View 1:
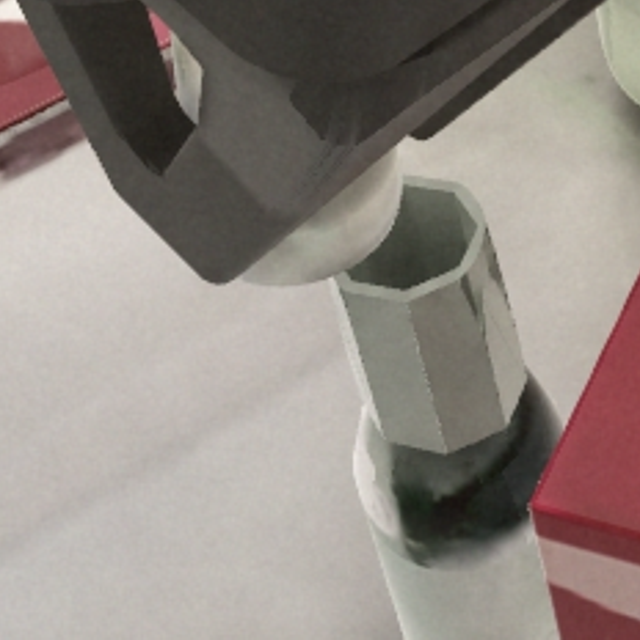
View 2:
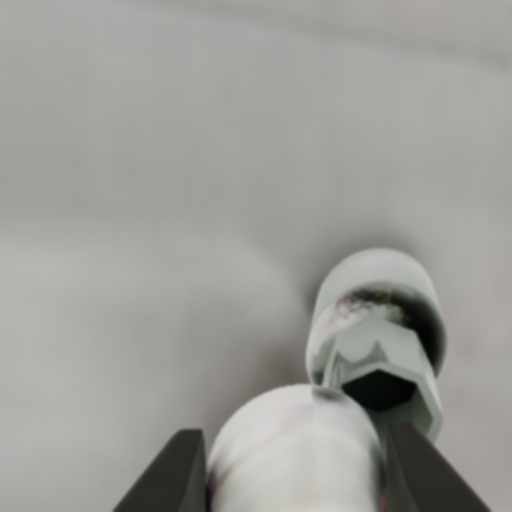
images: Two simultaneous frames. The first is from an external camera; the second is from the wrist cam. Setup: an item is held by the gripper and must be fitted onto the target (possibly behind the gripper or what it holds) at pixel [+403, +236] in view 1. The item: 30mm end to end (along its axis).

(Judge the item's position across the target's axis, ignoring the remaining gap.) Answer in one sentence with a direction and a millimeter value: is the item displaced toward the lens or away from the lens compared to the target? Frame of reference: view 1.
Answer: It is displaced 6 mm toward the lens.
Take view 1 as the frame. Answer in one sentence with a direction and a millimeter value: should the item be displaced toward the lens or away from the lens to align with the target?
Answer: It should be displaced 6 mm away from the lens.
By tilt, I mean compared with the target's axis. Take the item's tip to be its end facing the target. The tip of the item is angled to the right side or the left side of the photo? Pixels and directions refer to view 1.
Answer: It is angled to the left side.
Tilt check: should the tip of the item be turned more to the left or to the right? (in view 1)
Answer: right
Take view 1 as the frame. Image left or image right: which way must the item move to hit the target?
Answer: Image right
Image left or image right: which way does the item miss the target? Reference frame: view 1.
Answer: Image left
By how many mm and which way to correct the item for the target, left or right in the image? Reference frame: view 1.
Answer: 9 mm right
